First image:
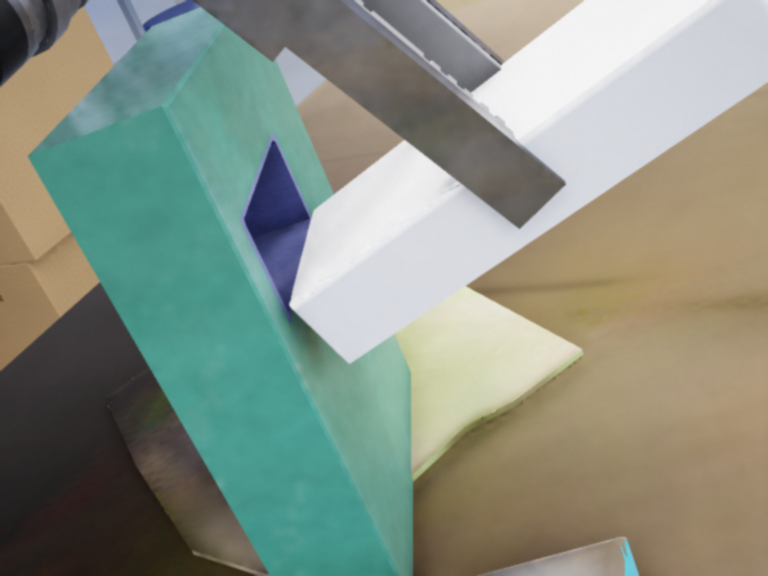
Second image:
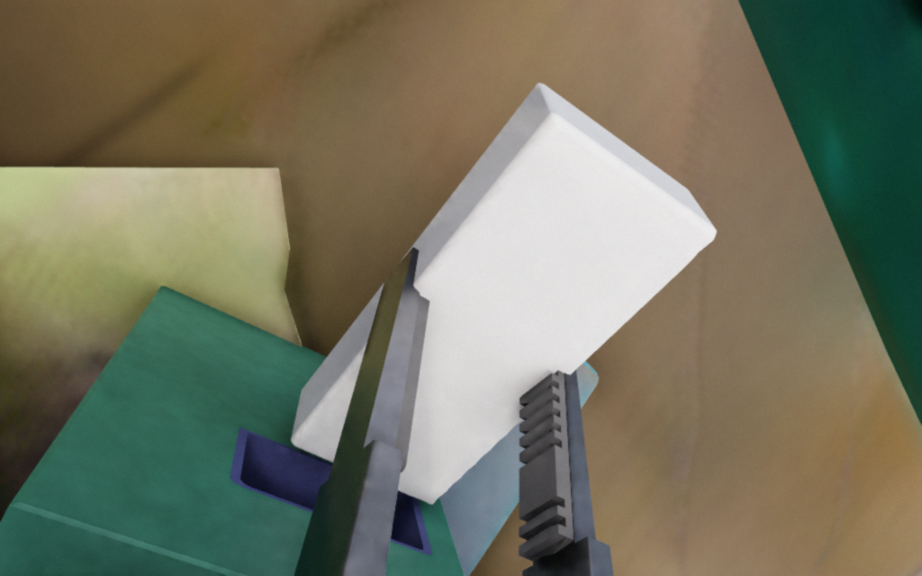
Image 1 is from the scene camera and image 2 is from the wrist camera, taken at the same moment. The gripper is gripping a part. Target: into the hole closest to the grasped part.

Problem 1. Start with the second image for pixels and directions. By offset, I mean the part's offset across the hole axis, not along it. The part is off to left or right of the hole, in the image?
Right

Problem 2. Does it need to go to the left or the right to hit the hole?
left

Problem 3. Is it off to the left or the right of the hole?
right

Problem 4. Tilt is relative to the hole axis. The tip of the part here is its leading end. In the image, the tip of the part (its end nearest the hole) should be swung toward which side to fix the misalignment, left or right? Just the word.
right

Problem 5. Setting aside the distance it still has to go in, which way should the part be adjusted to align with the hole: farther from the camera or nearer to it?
Nearer

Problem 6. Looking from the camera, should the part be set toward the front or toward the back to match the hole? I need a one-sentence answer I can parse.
It should be set toward the front.

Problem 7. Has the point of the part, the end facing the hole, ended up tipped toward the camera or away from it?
Away from it

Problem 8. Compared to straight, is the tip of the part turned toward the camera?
No

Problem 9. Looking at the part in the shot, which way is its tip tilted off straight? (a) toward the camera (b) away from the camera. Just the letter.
b
